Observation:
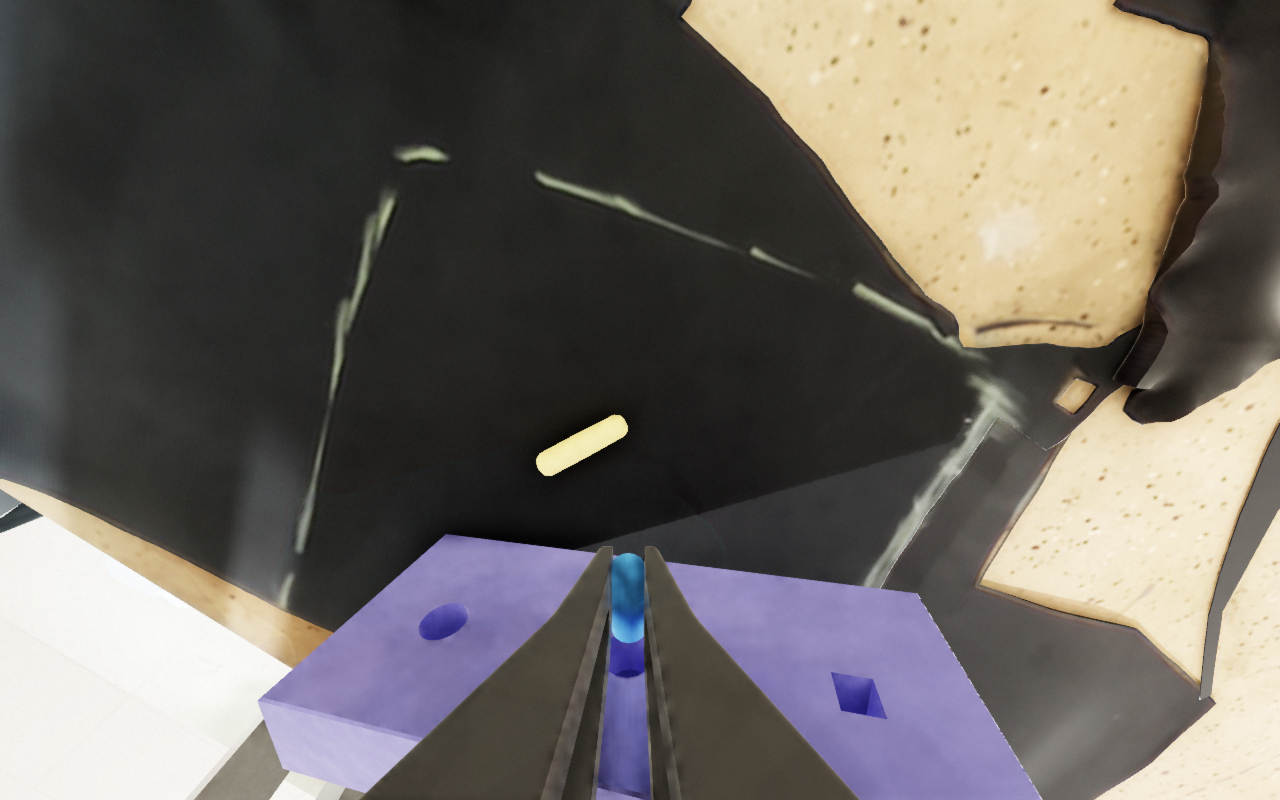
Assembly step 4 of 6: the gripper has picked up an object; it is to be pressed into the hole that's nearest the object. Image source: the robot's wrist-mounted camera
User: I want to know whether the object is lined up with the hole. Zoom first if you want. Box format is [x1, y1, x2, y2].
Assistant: [530, 530, 770, 770]
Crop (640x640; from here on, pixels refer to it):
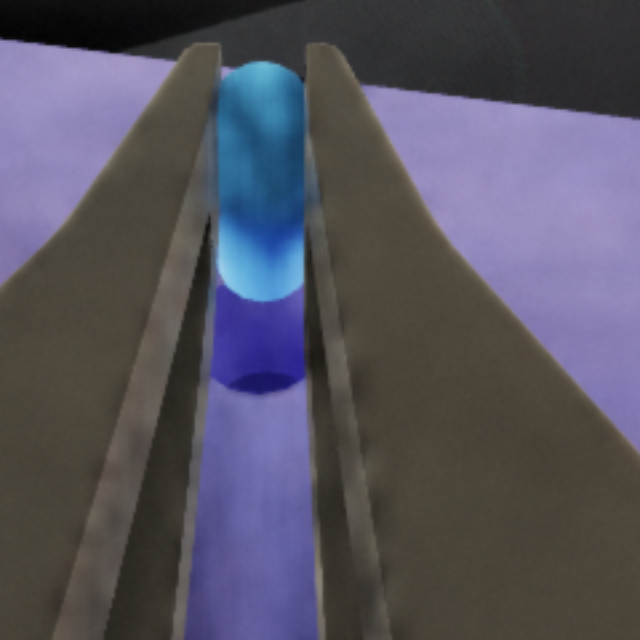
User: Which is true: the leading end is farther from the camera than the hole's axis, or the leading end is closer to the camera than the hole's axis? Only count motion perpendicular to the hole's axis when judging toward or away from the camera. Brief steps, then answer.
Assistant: Leading end at (265, 266), hole at (261, 329)
Gap along the axis ≈ 12.7 mm
Pushed straight in, it lands at (268, 361)
Its miss has a component of 32.8 px closer to the camera
Scale that way ≈ 8.28 px/mm
Offset = 32.8 / 8.28 = 4.0 mm
Answer: closer
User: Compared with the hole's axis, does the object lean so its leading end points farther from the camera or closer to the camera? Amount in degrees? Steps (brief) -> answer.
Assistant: If it were straight, the object would be seen about 44° from end-on
It's seen about 35° from end-on
Its tail end leans 44 - 35 = 9° closer to the camera, so its leading end points farther from the camera
Answer: 9 degrees farther
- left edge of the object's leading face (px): (219, 269)
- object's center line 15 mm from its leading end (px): (262, 164)
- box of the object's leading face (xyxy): [219, 224, 311, 311]
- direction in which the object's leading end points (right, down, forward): [0.01, 0.91, 0.42]
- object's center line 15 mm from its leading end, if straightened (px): (261, 145)
